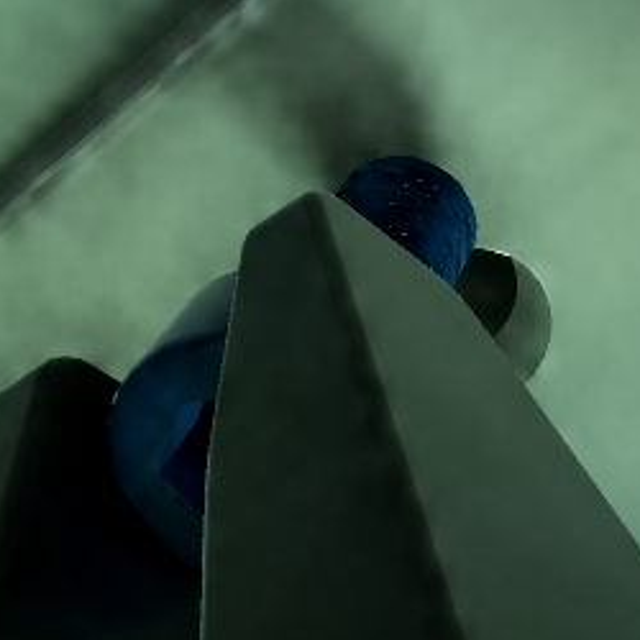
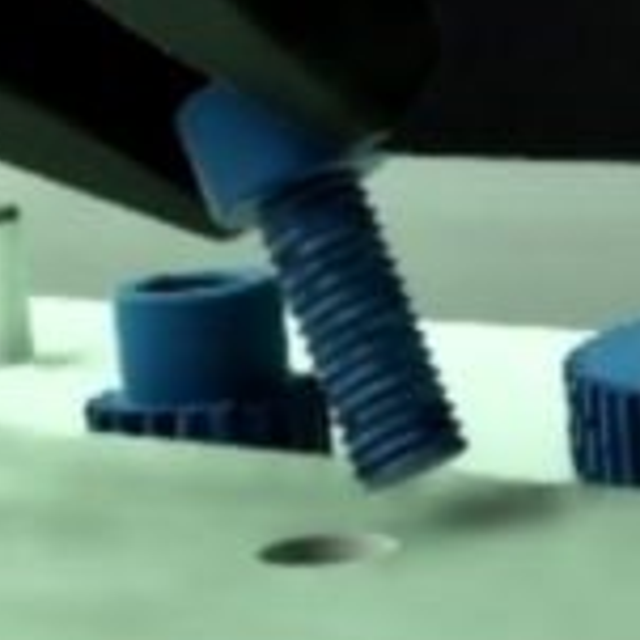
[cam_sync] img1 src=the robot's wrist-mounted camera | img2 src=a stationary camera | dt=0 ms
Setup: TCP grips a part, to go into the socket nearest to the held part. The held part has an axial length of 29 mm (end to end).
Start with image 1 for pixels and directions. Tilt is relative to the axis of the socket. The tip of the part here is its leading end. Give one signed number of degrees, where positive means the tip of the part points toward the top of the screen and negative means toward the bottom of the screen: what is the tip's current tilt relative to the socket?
15
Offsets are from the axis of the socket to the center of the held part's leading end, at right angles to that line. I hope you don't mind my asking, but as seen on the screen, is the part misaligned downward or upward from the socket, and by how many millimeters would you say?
Upward, 7 mm
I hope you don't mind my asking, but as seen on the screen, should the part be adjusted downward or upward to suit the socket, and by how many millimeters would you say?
Downward, 7 mm
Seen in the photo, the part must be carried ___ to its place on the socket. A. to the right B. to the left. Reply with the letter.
A
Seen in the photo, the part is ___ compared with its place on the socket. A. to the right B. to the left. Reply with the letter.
B
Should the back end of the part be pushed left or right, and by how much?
Right, 19°
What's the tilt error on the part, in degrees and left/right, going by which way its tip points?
19° right
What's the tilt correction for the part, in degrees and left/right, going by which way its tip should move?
19° left
